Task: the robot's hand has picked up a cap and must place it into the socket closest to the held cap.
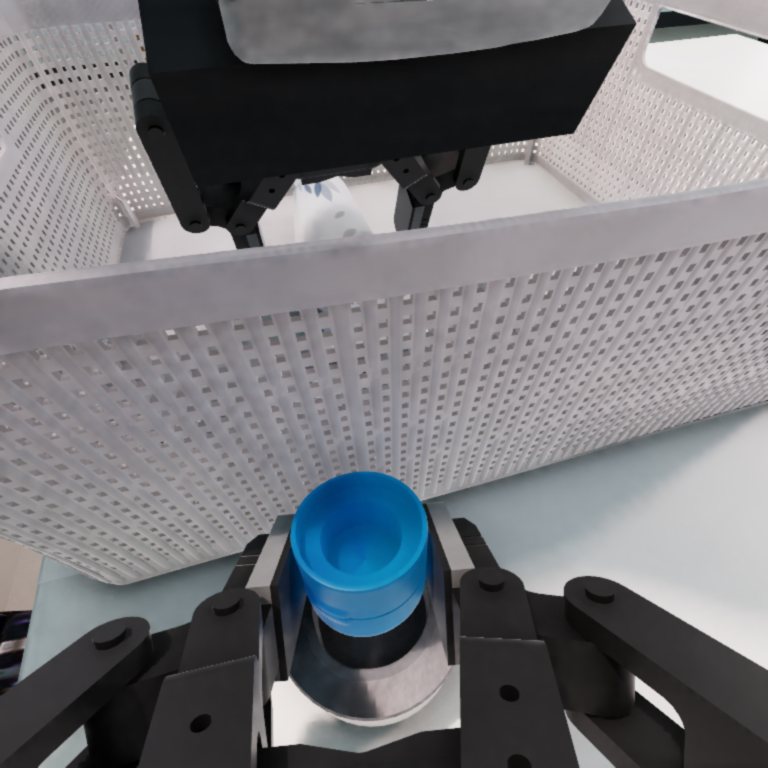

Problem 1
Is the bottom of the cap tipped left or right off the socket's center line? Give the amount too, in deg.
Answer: Right, 2°
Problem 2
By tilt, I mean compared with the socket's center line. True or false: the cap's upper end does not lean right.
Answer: true
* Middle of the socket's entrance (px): (369, 599)
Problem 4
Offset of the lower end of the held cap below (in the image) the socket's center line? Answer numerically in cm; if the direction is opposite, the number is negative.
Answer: -0.35
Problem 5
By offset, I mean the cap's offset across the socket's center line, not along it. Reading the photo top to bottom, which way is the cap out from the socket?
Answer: Toward the top
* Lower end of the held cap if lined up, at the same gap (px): (368, 589)
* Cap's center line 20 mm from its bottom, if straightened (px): (363, 550)
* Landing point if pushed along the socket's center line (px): (368, 587)
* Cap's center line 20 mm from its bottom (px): (361, 534)
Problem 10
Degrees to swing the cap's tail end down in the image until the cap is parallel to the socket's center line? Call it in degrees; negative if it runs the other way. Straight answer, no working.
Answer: +12
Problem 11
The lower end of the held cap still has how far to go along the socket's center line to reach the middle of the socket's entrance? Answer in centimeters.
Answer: Hard to tell from nearly end-on: probably 0.80 to 2.40 cm. A side view would settle it.
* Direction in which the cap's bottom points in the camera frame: [0.05, 0.79, 0.61]
